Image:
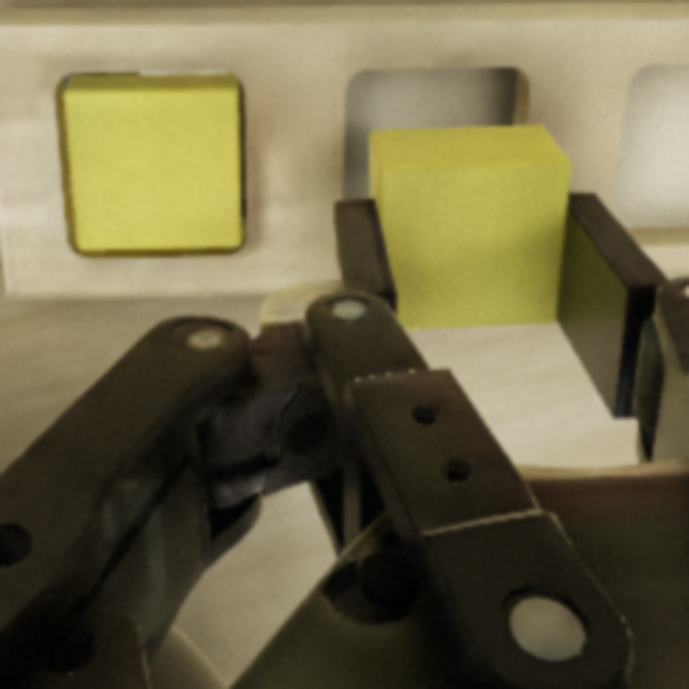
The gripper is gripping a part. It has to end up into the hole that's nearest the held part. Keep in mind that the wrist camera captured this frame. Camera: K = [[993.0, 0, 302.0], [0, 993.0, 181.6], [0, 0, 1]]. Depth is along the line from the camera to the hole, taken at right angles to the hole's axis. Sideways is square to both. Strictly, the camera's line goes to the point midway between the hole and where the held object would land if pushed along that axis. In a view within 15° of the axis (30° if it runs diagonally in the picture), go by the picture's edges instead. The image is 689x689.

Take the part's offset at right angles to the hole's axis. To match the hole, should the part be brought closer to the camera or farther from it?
Closer
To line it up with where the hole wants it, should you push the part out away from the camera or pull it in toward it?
Pull in
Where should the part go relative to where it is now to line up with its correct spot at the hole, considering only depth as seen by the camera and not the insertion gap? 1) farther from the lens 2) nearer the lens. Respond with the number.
2
